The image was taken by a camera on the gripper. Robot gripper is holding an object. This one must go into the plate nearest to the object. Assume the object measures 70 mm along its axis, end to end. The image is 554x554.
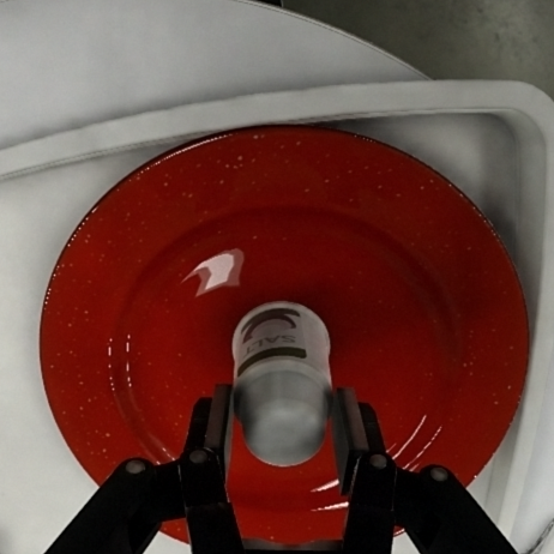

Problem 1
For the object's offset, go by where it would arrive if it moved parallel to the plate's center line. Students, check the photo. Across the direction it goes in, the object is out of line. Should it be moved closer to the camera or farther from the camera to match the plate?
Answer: Farther

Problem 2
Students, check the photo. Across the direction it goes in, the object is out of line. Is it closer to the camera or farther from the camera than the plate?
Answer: Closer

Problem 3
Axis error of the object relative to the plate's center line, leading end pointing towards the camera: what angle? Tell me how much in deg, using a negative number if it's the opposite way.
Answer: 0

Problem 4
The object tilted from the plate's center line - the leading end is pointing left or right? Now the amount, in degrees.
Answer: 1 deg left

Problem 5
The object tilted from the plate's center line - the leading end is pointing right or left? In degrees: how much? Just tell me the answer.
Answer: 1 deg left

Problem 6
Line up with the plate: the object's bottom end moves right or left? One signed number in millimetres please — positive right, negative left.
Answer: +0.8
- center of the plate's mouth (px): (283, 382)
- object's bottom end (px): (281, 345)
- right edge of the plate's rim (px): (475, 375)
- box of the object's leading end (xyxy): [232, 300, 329, 387]
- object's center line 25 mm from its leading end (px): (282, 373)
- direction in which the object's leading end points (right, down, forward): [0.02, -0.46, 0.89]
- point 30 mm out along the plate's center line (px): (284, 417)
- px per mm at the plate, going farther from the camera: 1.7
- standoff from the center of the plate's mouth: 9.8 mm
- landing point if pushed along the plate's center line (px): (280, 336)
